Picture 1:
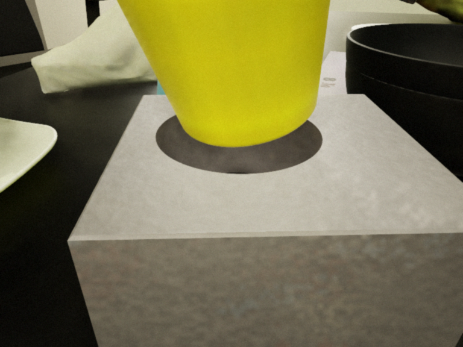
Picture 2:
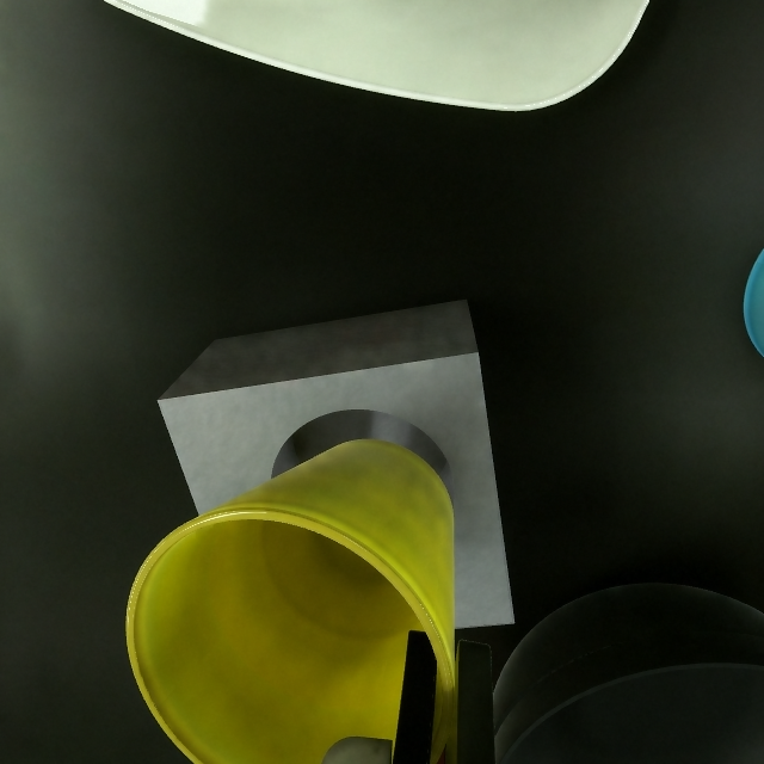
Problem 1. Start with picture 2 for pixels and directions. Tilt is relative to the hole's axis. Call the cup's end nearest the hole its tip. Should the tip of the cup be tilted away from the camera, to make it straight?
No
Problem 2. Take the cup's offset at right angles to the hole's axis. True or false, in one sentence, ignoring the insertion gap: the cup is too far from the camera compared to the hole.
True, it is too far from the camera.
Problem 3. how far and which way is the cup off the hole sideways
6.0 mm right
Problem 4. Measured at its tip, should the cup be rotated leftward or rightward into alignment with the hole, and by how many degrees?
Leftward, 12°
